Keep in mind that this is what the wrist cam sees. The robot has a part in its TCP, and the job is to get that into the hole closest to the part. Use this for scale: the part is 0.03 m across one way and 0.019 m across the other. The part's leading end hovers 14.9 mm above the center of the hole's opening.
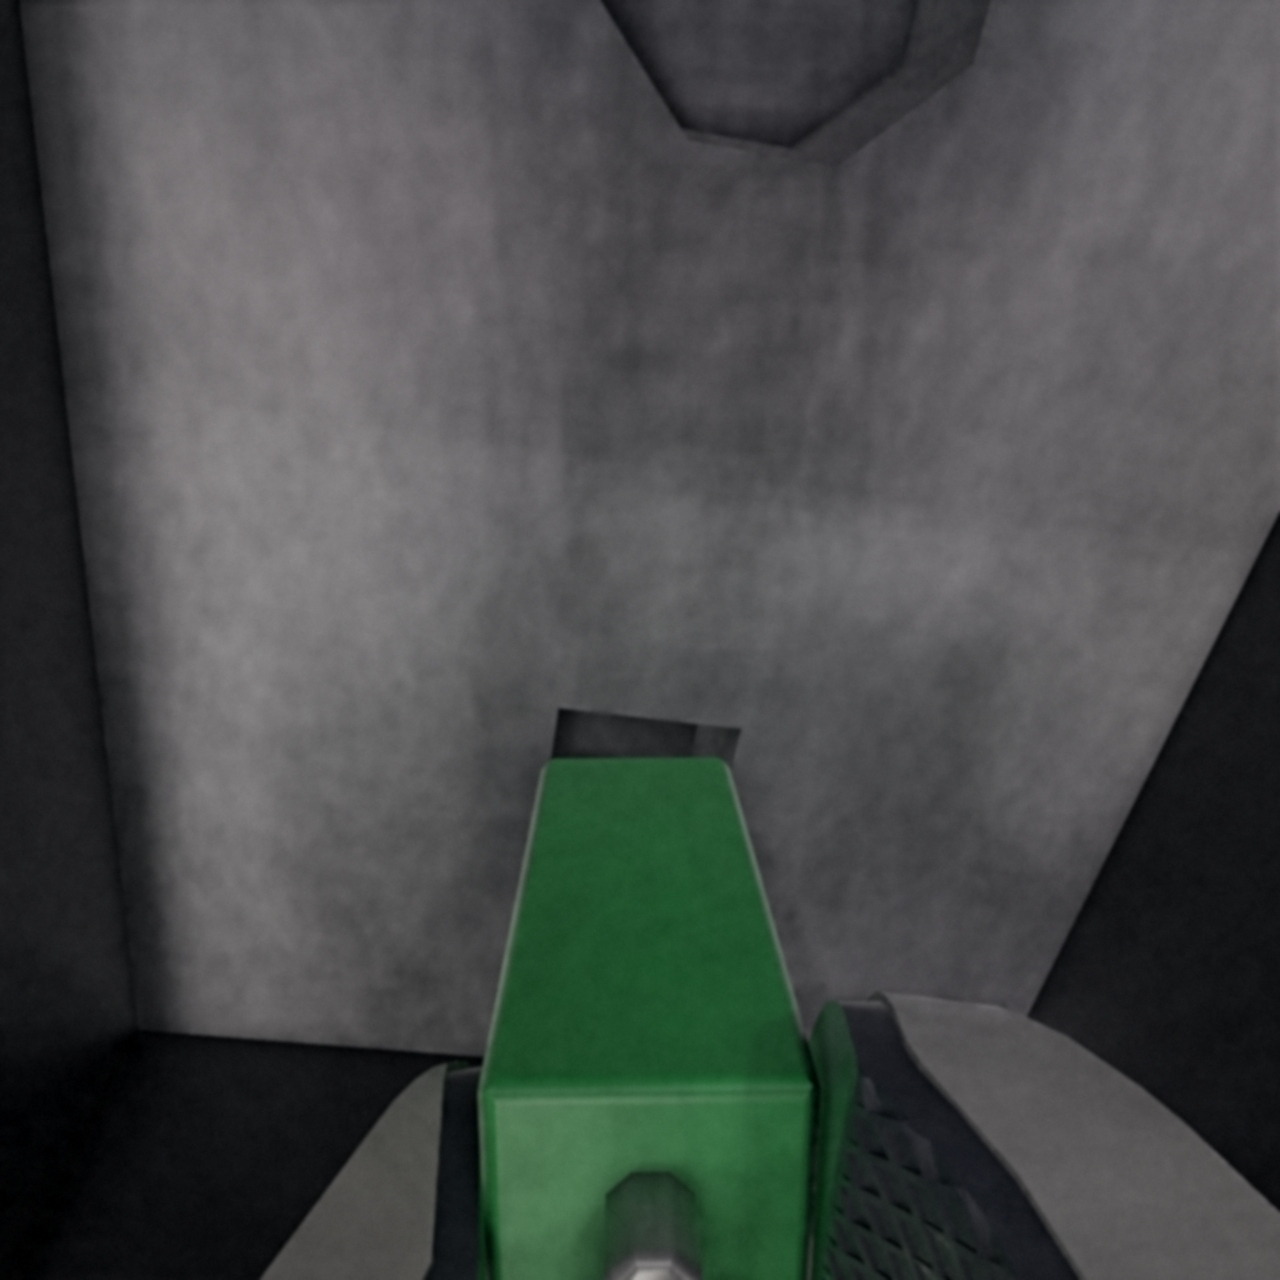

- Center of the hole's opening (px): (628, 828)
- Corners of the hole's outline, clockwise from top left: (556, 706), (742, 728), (690, 933), (526, 917)
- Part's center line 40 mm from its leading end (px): (645, 1177)
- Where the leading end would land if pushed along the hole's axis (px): (631, 799)

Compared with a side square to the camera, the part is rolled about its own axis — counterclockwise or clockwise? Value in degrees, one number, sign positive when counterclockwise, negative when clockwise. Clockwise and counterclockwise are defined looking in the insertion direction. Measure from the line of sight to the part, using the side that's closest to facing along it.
-2

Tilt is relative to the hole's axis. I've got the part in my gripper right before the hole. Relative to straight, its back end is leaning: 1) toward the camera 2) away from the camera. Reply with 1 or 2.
1

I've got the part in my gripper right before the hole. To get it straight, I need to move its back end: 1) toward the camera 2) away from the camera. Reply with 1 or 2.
2

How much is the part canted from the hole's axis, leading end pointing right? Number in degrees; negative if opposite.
0

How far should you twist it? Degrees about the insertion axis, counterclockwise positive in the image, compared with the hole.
-9

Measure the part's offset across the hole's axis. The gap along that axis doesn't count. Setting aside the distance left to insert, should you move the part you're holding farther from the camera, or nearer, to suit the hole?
Farther

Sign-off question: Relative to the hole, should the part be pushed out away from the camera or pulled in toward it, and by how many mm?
Out away from the camera, 4.4 mm
